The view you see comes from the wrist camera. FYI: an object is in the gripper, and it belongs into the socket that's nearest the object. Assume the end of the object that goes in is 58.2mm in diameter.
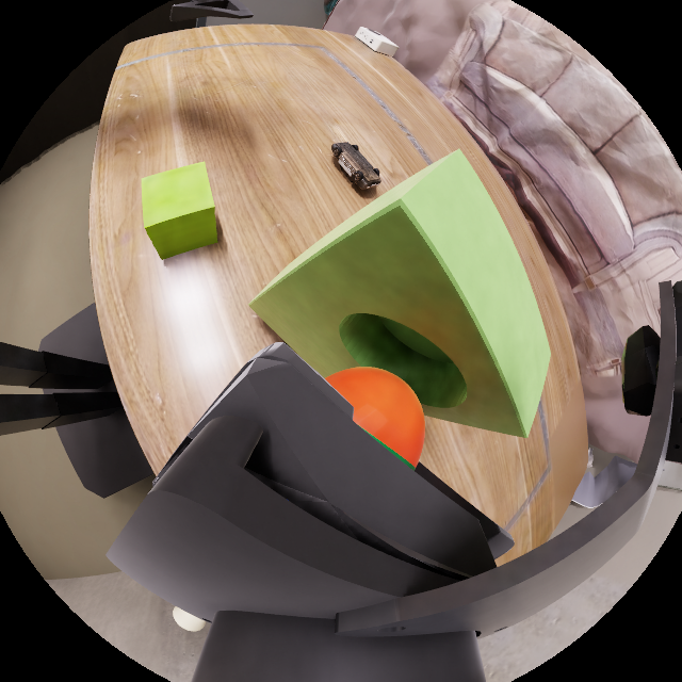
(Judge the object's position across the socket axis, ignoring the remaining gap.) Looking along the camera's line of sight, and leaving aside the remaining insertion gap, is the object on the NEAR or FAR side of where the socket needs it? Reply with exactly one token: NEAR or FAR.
FAR

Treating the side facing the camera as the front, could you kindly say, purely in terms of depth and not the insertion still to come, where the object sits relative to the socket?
Behind it

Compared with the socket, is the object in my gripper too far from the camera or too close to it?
It's too far from the camera.

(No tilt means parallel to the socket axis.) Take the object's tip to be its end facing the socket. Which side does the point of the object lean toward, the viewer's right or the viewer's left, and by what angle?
The viewer's right, 2.3°

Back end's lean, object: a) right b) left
b

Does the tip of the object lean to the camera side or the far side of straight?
It leans to the camera side, by 4.5°.
